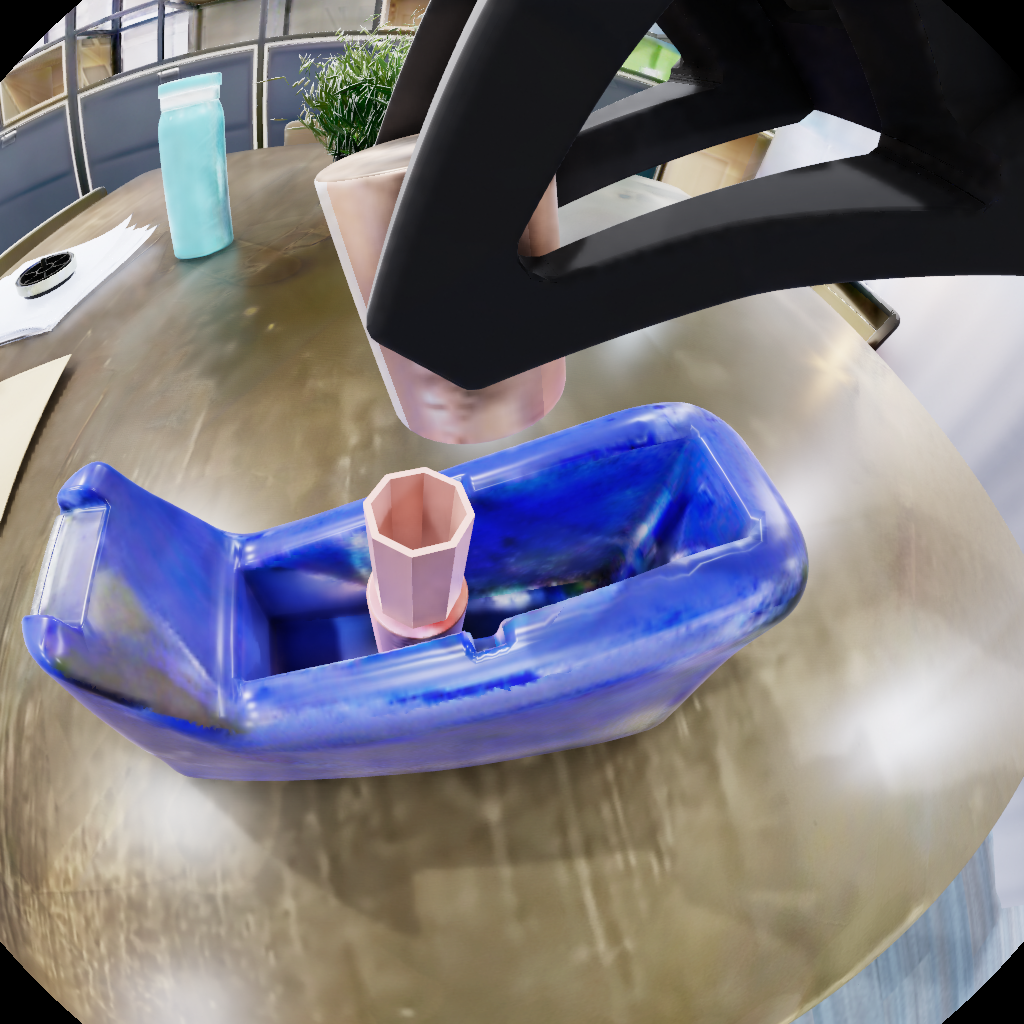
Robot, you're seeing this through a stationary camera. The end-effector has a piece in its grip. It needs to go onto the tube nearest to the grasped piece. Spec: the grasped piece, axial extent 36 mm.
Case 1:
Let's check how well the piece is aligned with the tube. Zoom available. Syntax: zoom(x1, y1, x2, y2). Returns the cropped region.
zoom(250, 200, 660, 610)
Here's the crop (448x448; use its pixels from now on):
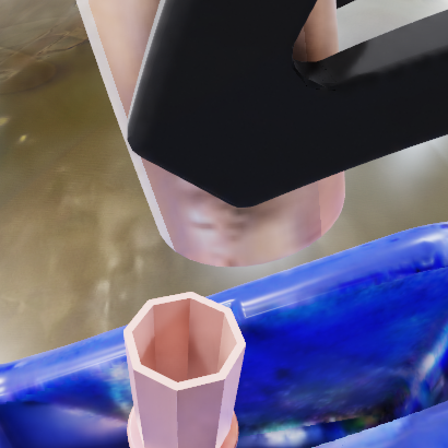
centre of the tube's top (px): [184, 337]
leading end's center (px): [249, 200]
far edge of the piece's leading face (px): [251, 148]
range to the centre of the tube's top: 8.5 cm
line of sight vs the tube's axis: 37°
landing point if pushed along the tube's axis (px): [231, 320]
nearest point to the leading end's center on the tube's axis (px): [189, 215]
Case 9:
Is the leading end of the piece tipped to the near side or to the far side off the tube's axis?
far side
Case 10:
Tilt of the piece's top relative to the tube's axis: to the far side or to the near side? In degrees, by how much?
near side, 2°
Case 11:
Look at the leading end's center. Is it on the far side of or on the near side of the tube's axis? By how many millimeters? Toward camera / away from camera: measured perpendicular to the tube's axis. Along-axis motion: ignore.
far side, 5 mm
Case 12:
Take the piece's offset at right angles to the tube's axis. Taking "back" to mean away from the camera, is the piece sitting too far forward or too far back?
too far back
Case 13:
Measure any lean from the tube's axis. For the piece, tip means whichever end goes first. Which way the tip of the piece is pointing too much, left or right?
It points too much to the right.
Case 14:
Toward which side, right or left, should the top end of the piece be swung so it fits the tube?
right
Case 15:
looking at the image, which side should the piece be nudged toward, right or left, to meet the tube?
left
